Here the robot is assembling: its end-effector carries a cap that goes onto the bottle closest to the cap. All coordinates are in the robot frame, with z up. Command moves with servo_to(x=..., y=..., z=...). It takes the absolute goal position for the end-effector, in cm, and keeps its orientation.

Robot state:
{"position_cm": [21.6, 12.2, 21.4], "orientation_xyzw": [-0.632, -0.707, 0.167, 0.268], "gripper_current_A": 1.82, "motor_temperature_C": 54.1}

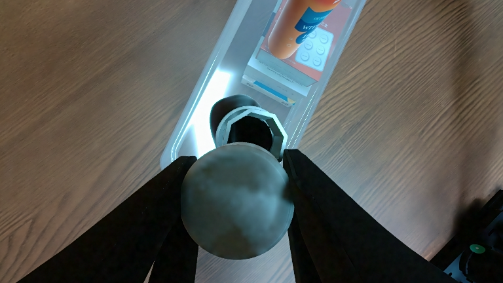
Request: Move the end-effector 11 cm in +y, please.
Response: servo_to(x=21.6, y=23.2, z=21.4)
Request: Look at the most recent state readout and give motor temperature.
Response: 54.1 C
